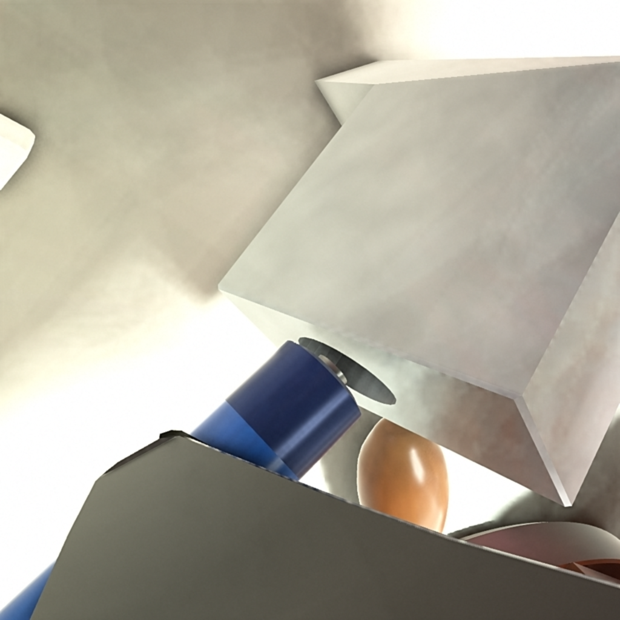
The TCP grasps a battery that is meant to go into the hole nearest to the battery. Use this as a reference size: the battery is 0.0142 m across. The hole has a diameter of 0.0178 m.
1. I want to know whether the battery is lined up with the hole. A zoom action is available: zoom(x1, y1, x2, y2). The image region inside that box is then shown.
zoom(170, 260, 490, 580)
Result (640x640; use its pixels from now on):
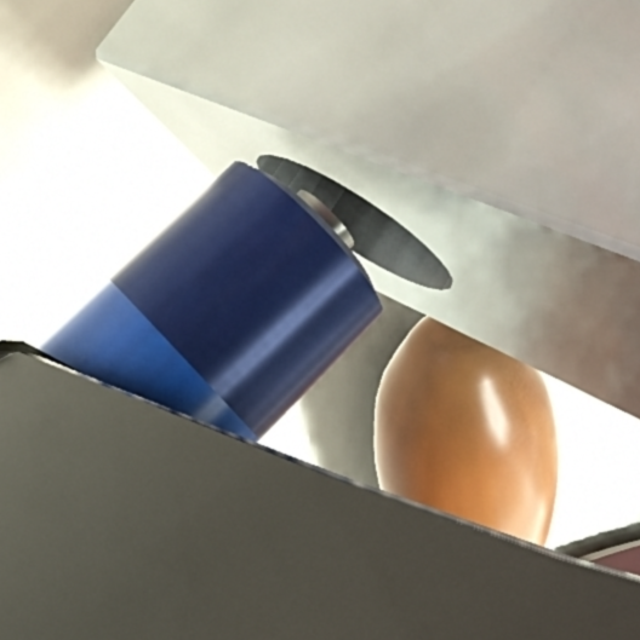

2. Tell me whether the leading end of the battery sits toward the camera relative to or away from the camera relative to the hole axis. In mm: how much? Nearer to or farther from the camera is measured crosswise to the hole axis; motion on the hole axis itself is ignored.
toward, 9 mm

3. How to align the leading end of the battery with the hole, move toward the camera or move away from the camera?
away

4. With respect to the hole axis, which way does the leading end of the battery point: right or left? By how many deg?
right, 11.5°
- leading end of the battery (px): (326, 217)
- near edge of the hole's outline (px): (368, 201)
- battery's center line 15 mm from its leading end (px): (164, 377)
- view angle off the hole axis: 77.5°
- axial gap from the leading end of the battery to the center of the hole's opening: 3 mm
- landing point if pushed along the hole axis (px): (347, 186)
